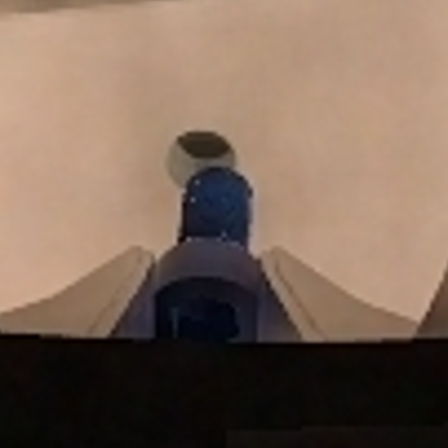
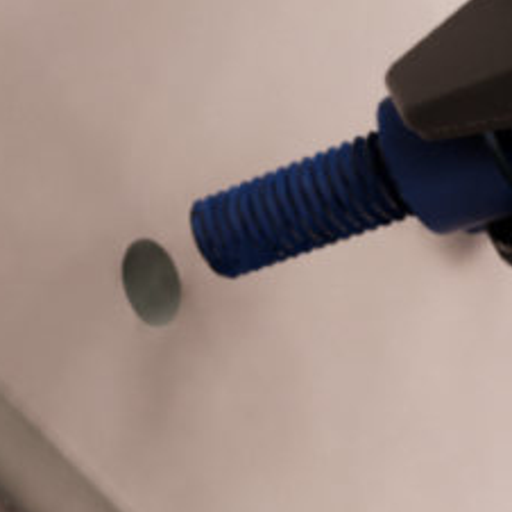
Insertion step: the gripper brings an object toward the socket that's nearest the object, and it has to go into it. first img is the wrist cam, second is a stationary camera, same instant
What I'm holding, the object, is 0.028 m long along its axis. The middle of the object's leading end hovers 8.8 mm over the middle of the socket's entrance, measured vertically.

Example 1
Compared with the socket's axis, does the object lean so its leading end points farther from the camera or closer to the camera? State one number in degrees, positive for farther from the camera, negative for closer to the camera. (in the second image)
-9
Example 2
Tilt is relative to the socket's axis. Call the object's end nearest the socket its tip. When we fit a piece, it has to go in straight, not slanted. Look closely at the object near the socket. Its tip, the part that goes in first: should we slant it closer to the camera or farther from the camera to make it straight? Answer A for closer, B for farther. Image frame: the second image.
B
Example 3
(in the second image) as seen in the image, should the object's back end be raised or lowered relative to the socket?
it should be lowered.
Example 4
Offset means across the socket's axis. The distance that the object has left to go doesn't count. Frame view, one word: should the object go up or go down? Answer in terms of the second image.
down
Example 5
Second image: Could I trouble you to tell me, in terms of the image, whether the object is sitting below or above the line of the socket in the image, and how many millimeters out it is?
Above, 2.6 mm
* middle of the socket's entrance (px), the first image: (201, 162)
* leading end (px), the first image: (218, 192)
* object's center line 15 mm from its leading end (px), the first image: (211, 257)
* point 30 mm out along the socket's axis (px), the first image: (186, 249)
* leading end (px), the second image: (212, 240)
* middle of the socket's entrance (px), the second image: (153, 282)
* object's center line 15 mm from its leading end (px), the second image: (356, 188)
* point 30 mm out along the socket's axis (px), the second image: (427, 216)
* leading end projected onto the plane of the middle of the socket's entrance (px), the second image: (142, 258)
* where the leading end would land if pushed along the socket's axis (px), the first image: (221, 169)
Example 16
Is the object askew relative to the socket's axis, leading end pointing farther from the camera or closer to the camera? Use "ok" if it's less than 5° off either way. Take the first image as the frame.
closer
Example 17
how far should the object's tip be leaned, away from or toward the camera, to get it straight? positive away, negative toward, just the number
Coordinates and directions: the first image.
+11°
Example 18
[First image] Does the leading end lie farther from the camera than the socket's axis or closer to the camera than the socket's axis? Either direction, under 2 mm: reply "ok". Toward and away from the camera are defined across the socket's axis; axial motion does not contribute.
ok
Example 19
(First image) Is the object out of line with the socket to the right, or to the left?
right
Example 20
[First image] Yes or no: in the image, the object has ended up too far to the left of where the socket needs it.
No
